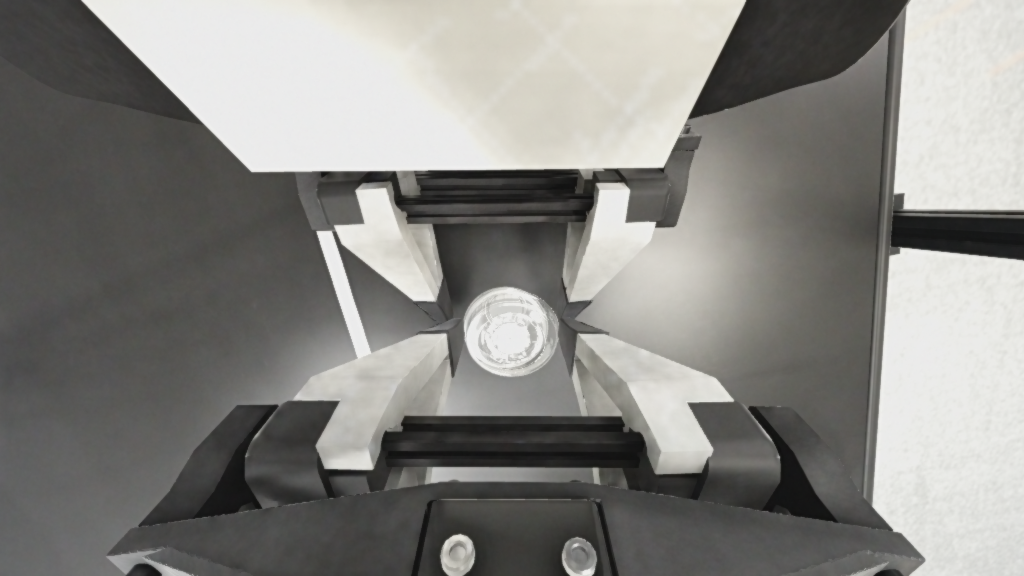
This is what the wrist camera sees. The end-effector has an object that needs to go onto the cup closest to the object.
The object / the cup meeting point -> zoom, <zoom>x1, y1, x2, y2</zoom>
<zoom>450, 230, 630, 410</zoom>
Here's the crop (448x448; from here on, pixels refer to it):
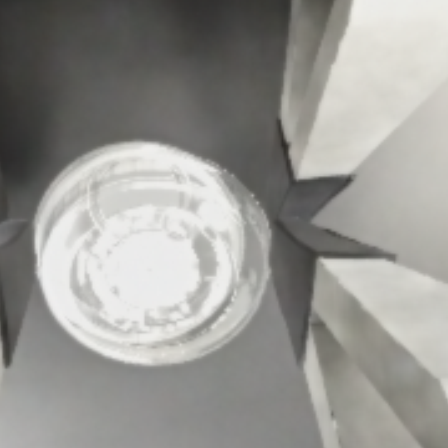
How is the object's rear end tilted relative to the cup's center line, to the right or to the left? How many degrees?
1 deg left
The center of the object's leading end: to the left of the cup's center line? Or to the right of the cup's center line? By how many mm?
3.0 mm right
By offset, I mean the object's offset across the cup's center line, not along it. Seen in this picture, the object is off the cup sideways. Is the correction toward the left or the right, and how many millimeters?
Toward the left, 3.0 mm
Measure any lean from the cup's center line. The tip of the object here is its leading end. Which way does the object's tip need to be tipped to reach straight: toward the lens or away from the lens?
Away from the lens, by 12°.
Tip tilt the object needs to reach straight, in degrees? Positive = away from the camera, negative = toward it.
+12°
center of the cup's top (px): x=138, y=247
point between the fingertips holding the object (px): x=153, y=262
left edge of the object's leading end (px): x=31, y=257
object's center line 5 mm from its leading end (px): x=152, y=271
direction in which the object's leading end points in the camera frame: [0.00, -0.44, 0.90]
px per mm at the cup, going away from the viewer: 4.6
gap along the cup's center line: 5.7 mm
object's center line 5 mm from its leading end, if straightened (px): x=153, y=266
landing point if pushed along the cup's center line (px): x=152, y=246
